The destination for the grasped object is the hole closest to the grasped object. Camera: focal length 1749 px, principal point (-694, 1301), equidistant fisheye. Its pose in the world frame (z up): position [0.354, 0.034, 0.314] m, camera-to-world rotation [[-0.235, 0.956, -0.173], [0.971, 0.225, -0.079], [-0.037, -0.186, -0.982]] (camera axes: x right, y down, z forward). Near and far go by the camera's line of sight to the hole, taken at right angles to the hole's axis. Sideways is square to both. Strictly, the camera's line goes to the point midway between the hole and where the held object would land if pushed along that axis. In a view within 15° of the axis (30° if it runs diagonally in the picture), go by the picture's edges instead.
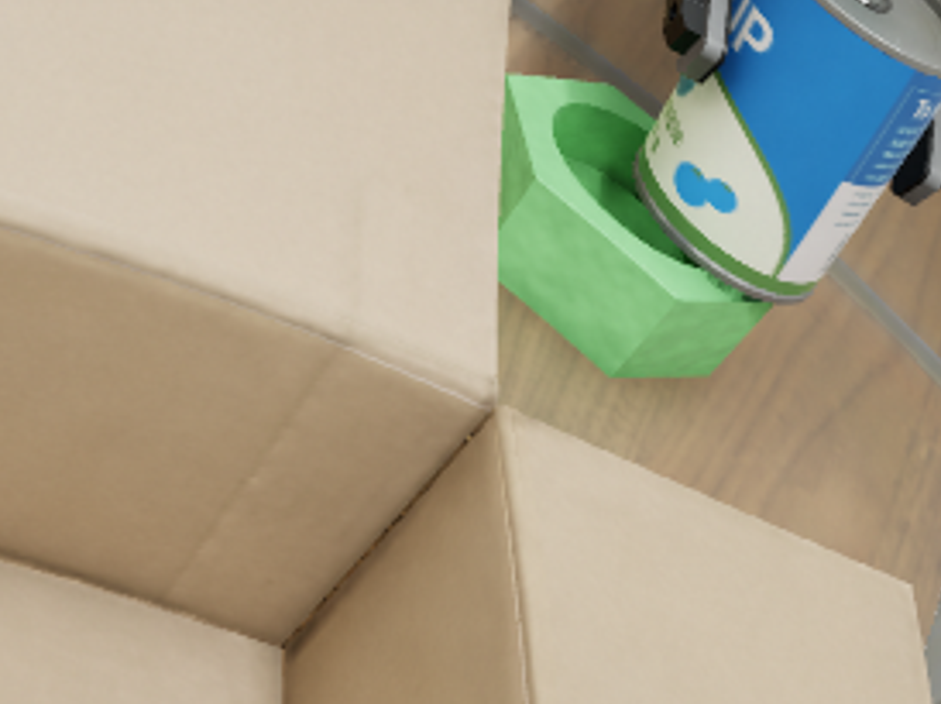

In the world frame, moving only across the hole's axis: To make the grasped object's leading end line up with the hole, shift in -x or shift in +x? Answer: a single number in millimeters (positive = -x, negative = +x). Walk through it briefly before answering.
Move down in the image ≈ -25.3 mm, along [0.54, 0.84, 0.00]
Move away from the camera ≈ -11.1 mm, along [-0.84, 0.54, 0.00]
x: -25.3 × 0.54 + -11.1 × -0.84 = -4.3 mm
Answer: 4.3
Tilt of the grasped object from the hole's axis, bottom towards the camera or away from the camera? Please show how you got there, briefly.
If it were straight, the grasped object would be seen about 64° from end-on
It's seen about 60° from end-on
Its tail end leans 64 - 60 = 4° towards the camera, so its bottom points away from the camera
Answer: away
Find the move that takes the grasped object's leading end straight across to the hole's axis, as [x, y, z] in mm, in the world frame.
[-4.3, -27.3, 0.0]
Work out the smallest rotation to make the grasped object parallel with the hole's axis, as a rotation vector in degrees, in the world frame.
[-7, -1, 0]
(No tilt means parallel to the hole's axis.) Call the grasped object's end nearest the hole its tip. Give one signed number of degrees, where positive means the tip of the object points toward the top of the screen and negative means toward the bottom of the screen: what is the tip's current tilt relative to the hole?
-5
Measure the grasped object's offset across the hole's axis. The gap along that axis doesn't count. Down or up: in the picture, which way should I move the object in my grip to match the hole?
up
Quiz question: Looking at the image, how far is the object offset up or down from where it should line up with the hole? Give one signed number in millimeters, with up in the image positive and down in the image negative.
-25.3 mm
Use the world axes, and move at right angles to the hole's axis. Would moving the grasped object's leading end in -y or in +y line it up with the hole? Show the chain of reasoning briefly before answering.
Move down in the image ≈ -25.3 mm, along [0.54, 0.84, 0.00]
Move away from the camera ≈ -11.1 mm, along [-0.84, 0.54, 0.00]
y: -25.3 × 0.84 + -11.1 × 0.54 = -27.2 mm
Answer: -y
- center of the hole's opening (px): (645, 183)
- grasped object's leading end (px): (725, 221)
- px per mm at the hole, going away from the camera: 1.3
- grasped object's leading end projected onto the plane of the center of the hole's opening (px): (718, 230)
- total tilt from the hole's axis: 7°
